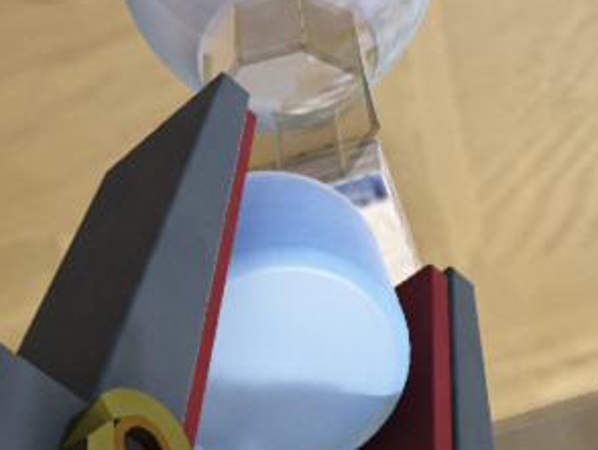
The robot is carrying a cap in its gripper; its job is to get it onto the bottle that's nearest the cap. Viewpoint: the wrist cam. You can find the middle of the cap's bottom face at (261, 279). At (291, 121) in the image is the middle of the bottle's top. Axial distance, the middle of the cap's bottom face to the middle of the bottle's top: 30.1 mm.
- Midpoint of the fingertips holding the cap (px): (291, 245)
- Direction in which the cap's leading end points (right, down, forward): [-0.14, -0.36, 0.92]
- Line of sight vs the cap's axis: 29°
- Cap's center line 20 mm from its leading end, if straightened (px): (265, 387)
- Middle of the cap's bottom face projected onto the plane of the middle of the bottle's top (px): (256, 153)

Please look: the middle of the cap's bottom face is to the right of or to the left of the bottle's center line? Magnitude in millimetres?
Left, 6 mm

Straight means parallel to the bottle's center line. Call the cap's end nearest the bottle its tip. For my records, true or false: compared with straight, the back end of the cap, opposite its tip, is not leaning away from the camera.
True

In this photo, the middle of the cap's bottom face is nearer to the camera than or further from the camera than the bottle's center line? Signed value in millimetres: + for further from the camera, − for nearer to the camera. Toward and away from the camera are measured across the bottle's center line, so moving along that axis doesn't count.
5

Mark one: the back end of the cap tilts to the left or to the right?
right

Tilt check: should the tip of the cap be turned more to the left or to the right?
right
